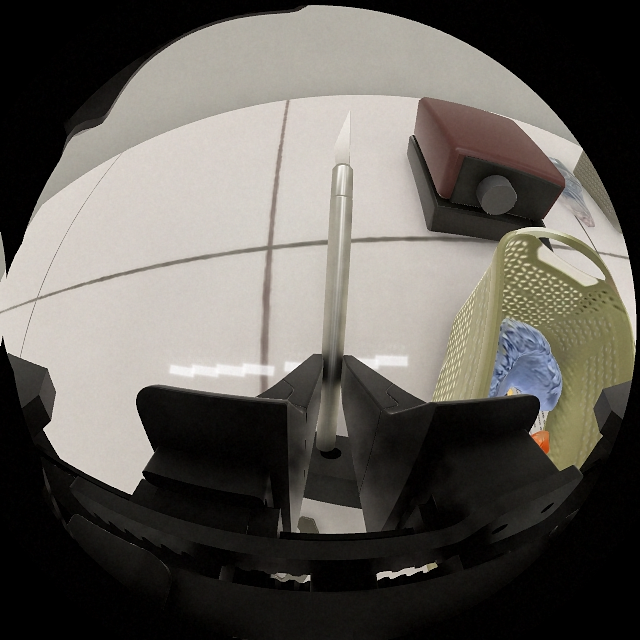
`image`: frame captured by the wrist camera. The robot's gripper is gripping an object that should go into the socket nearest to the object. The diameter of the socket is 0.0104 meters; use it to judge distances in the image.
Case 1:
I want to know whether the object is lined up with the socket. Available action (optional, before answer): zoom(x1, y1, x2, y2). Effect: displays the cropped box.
zoom(280, 380, 380, 480)
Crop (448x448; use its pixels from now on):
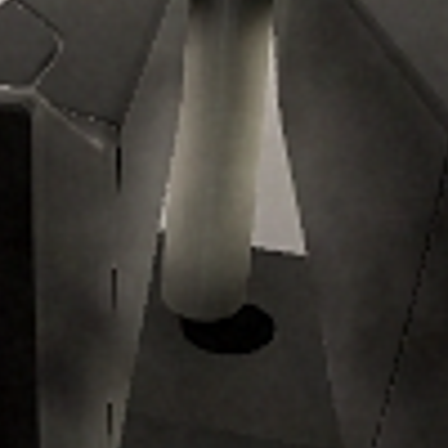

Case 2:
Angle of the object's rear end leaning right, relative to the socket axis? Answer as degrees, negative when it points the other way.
0

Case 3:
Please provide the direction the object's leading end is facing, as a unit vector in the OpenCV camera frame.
[-0.05, 0.98, 0.16]

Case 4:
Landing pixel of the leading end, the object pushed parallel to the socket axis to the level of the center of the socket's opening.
[202, 310]

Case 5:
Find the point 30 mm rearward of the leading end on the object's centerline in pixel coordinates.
[221, 64]

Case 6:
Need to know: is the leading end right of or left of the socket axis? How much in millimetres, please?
left, 3 mm

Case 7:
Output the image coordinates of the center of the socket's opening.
[228, 326]

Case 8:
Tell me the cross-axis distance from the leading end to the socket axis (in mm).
4 mm
